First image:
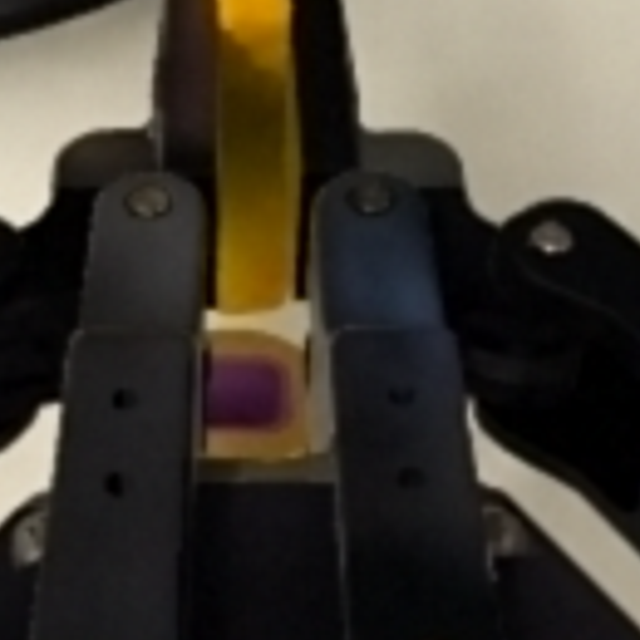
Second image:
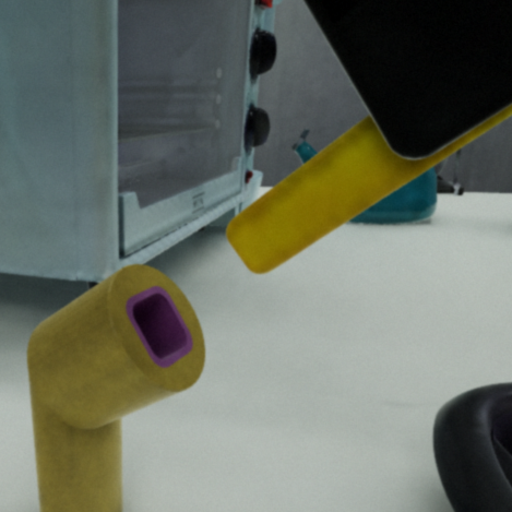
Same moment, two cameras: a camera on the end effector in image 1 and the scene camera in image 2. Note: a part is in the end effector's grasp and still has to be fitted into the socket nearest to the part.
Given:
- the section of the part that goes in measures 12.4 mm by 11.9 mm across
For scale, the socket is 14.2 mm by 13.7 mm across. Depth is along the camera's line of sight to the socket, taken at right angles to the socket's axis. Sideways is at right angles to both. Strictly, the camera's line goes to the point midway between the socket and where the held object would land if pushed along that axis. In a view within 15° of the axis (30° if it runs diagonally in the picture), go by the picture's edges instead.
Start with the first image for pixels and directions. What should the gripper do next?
Swing the part's tail end 4° away from the camera, pivoting on its leading end. Twist it 7° clockwise, as seen from its tail end. Move the part 0.7 mm left and 5.1 mm away from the camera. Then push it straight in.
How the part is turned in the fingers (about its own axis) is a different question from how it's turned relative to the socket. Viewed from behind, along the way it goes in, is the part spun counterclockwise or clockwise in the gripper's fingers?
counterclockwise
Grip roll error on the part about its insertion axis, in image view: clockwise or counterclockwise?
counterclockwise
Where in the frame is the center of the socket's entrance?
[235, 394]
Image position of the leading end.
[245, 292]
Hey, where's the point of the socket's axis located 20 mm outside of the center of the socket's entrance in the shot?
[239, 297]
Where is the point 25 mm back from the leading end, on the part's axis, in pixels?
[248, 162]
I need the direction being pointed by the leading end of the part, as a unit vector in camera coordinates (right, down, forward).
[-0.03, 0.79, 0.61]
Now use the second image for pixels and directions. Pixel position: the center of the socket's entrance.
[160, 325]
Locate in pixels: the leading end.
[244, 249]
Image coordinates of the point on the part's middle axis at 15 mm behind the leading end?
[311, 201]
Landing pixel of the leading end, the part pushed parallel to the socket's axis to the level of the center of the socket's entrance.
[148, 305]
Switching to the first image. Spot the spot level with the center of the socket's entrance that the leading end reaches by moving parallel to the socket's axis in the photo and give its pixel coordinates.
[239, 418]
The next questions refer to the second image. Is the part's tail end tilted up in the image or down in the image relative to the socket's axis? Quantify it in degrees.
4° up
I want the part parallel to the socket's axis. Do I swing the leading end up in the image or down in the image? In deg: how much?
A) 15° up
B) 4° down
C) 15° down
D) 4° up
D
